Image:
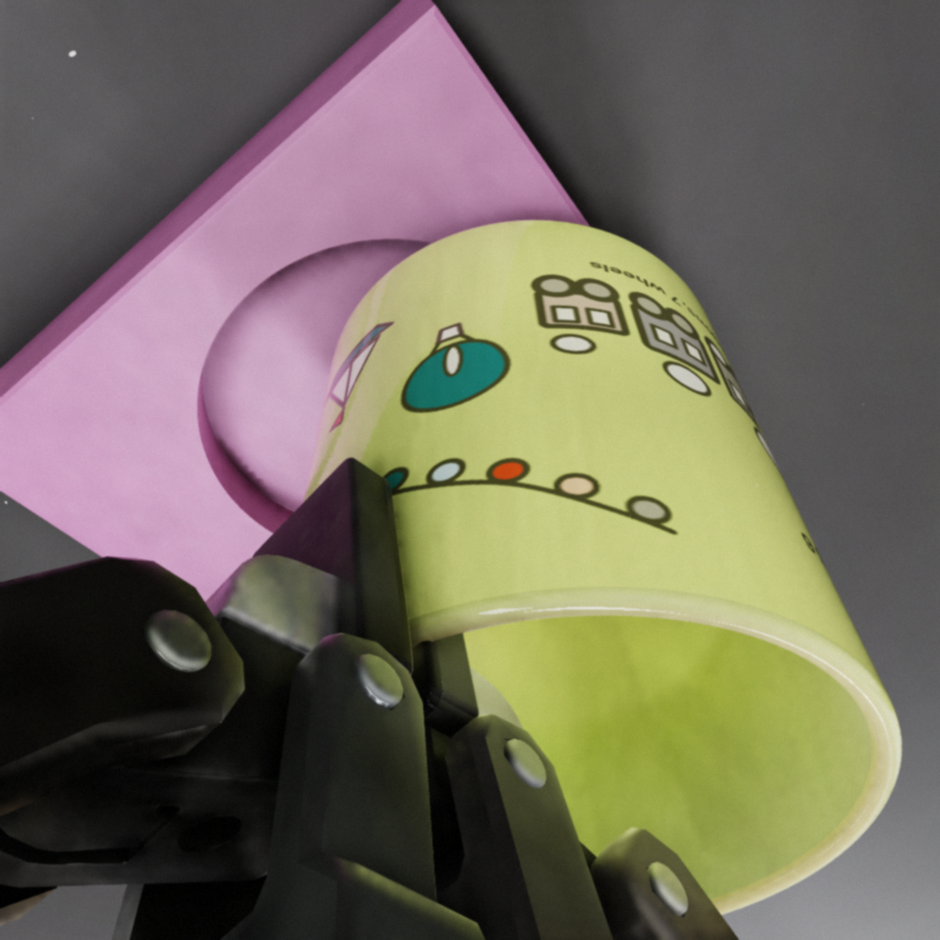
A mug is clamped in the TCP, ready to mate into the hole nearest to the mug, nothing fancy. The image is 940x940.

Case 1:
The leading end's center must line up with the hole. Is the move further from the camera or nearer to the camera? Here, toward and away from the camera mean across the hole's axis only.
Further
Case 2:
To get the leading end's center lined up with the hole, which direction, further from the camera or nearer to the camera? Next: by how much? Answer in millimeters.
2 mm further
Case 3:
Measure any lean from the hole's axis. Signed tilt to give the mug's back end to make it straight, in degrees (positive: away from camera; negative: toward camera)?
-3°
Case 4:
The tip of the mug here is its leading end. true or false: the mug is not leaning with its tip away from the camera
true
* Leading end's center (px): [523, 398]
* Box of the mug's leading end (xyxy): [332, 216, 715, 535]
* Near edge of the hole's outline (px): [330, 247]
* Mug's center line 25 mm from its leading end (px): [531, 472]
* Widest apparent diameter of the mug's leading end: 385 px
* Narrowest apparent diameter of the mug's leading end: 315 px
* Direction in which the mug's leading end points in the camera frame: [-0.02, -0.64, 0.77]
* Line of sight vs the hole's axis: 32 degrees
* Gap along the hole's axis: 10 mm
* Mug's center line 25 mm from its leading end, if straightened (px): [550, 462]
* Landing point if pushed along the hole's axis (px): [513, 376]
